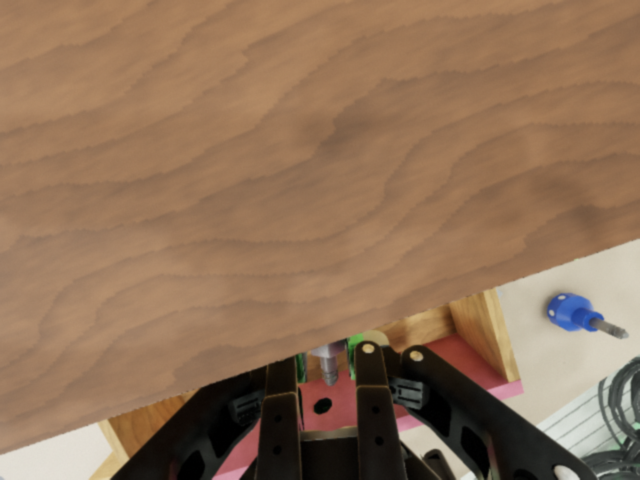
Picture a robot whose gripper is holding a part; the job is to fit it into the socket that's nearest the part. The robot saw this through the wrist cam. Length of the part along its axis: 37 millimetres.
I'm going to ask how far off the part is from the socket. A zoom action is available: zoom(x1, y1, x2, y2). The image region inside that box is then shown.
zoom(280, 310, 400, 430)
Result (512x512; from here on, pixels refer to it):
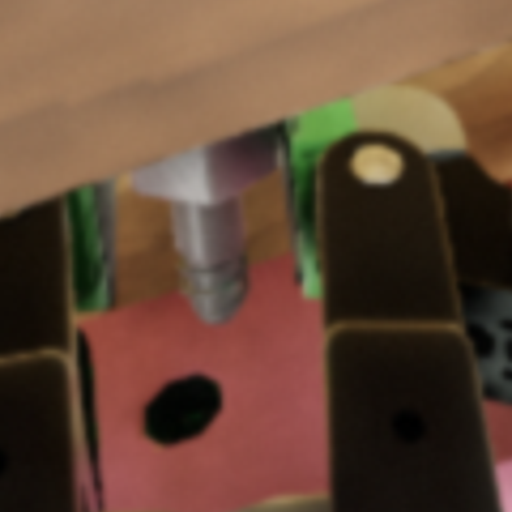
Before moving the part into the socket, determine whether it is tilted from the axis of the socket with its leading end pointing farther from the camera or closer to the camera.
Farther
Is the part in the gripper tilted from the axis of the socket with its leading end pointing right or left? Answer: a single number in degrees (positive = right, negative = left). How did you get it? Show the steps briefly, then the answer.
Leading end at (218, 312)
20 mm back along its center line: (204, 181)
If it were straight, that would be at (169, 189)
The difference has a component of 34.9 px right
At about 7.42 px/mm, that's 34.9 / 7.42 = 4.7 mm
Its rear end leans asin(4.7 / 20) = 14° that way, so its leading end points left
So: -14
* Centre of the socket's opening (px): (180, 404)
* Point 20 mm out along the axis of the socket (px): (129, 281)
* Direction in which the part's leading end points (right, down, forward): [0.11, 0.98, 0.16]
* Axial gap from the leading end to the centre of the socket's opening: 9.0 mm
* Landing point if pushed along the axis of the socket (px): (240, 366)
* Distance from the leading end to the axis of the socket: 9.5 mm
